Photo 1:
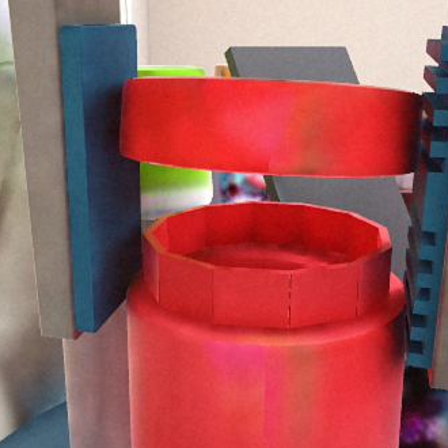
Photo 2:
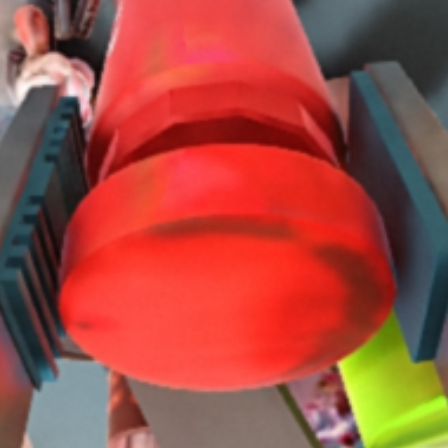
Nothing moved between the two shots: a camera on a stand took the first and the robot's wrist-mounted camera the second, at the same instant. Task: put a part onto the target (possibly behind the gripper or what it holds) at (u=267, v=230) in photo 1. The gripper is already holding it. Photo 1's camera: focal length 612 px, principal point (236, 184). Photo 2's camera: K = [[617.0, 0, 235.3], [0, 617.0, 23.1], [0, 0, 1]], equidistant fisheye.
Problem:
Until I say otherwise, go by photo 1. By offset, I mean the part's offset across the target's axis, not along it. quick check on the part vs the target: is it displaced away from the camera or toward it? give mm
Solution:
toward the camera, 1.7 mm
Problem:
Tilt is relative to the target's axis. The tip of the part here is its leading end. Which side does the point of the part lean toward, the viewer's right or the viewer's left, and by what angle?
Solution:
The viewer's left, 2°
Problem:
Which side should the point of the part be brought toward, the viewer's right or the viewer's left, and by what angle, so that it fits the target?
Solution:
The viewer's right, 2°
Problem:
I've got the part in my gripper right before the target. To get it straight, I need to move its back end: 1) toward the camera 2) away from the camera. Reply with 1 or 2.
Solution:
1
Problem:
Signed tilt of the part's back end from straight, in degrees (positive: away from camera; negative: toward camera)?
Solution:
+6°
